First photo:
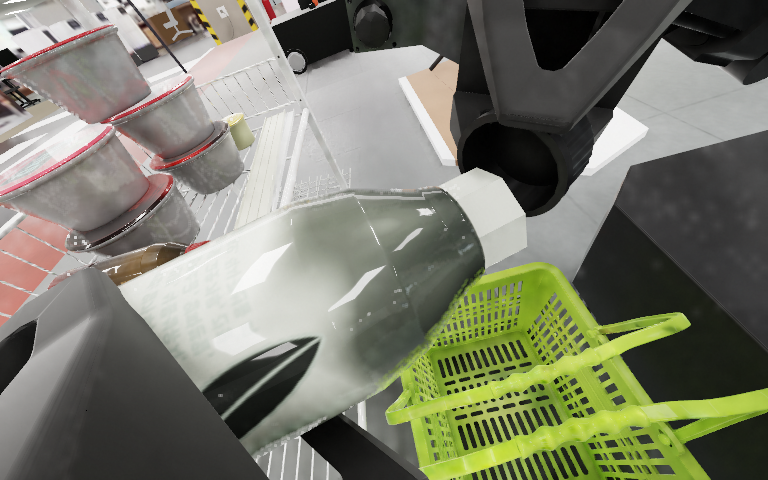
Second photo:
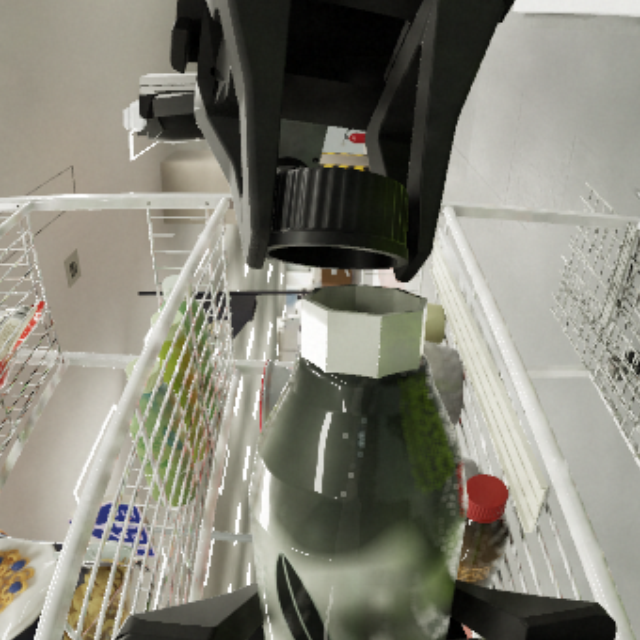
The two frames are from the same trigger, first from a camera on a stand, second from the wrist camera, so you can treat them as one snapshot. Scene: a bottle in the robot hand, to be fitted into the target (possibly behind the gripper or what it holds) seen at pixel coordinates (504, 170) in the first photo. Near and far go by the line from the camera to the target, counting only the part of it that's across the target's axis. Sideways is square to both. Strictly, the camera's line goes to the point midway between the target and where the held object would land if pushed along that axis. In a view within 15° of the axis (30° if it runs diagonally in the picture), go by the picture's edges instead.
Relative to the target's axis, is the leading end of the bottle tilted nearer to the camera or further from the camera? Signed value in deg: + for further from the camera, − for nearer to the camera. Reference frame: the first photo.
-11
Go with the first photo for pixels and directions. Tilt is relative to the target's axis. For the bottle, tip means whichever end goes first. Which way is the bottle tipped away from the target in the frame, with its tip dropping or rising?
dropping
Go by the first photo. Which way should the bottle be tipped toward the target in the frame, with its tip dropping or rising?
rising
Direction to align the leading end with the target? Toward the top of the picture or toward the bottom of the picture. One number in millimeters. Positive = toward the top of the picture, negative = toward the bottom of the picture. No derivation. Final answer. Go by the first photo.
6
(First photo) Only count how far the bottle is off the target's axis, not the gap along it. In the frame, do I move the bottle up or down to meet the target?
up
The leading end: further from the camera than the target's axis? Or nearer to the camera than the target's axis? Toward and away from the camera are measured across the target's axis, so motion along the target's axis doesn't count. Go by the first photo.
Further
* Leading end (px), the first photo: [493, 211]
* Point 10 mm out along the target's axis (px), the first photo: [482, 190]
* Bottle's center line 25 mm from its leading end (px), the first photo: [416, 251]
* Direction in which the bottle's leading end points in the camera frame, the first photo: [0.89, -0.45, 0.06]
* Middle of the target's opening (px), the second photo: [333, 257]
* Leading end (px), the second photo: [366, 298]
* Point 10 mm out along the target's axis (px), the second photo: [330, 304]
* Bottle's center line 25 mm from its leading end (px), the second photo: [361, 406]
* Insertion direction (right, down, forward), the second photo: [0.04, -1.00, 0.09]
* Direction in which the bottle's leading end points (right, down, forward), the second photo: [0.07, -0.97, -0.25]
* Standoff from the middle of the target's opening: 9 mm
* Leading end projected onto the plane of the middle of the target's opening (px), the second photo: [368, 257]
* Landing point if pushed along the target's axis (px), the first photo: [511, 194]
